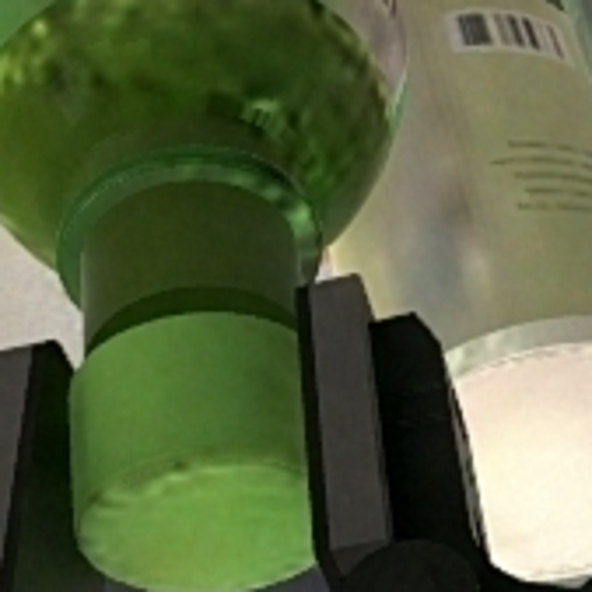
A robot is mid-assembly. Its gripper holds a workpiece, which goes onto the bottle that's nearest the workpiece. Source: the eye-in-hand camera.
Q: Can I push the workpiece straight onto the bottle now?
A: No. Tilt the workpiece's rear end 6° nearer to the camera, pivoting on its leading end. Then push it straight on.

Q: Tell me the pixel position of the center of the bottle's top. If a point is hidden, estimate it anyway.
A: (198, 366)

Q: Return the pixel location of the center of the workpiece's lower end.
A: (200, 391)

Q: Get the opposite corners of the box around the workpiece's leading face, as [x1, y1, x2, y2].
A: [68, 311, 330, 462]

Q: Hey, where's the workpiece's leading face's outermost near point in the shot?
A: (194, 311)

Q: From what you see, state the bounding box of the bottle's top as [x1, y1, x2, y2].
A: [84, 286, 313, 439]

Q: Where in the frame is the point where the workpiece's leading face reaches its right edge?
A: (331, 380)

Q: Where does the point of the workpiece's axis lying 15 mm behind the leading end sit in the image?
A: (210, 509)

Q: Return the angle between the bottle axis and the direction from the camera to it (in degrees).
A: 49°

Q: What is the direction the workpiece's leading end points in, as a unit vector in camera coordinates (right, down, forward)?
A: [-0.05, -0.75, 0.66]

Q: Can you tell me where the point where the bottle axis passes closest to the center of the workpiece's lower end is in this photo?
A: (200, 391)

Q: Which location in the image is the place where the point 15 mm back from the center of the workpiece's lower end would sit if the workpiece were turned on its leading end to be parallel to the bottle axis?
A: (209, 501)

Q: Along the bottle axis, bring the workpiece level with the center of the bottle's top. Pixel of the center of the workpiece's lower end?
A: (198, 366)

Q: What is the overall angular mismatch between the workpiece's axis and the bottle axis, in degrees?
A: 6°
